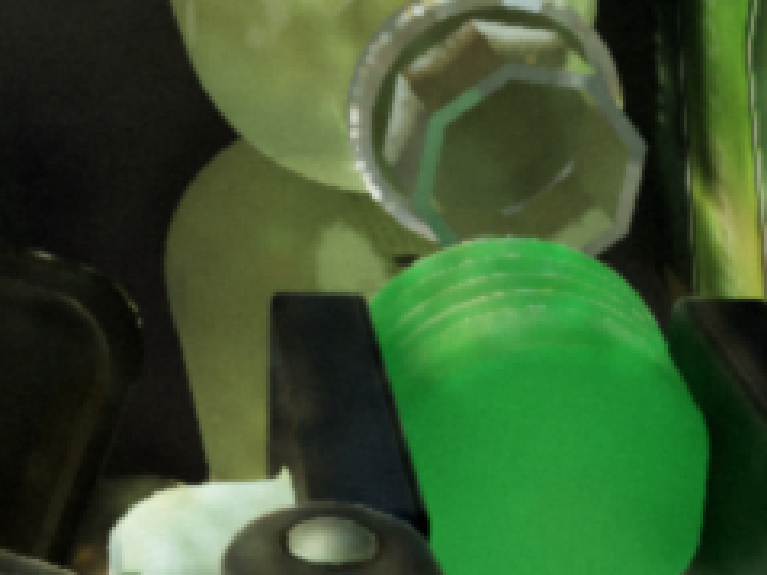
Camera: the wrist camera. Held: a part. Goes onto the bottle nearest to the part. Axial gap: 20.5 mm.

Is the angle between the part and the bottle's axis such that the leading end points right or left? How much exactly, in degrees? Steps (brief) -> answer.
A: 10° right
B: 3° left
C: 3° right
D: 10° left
Leading end at (496, 382)
10 mm back along its center line: (519, 443)
If it were straight, that would be at (526, 437)
The difference has a component of 6.8 px left
At about 13.43 px/mm, that's 6.8 / 13.43 = 0.5 mm
Its tail end leans asin(0.5 / 10) = 3° that way, so its leading end points right
Final answer: C
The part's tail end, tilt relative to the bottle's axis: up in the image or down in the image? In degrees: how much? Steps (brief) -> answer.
Leading end at (496, 382)
10 mm back along its center line: (519, 443)
If it were straight, that would be at (526, 437)
The difference has a component of 6.3 px down in the image
At about 12.58 px/mm, that's 6.3 / 12.58 = 0.5 mm
Its tail end leans asin(0.5 / 10) = 3° that way, so its leading end points up in the image
Final answer: down, 3°
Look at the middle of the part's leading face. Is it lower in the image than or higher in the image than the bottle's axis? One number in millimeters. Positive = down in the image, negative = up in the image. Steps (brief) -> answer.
Leading end at (496, 382), bottle at (530, 176)
Gap along the axis ≈ 20.5 mm
Pushed straight on, it lands at (443, 286)
Its miss has a component of 108.1 px down in the image
Scale that way ≈ 10.99 px/mm
Offset = 108.1 / 10.99 = 9.8 mm
Final answer: 9.8
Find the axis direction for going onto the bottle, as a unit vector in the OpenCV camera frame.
[-0.07, -0.25, 0.97]
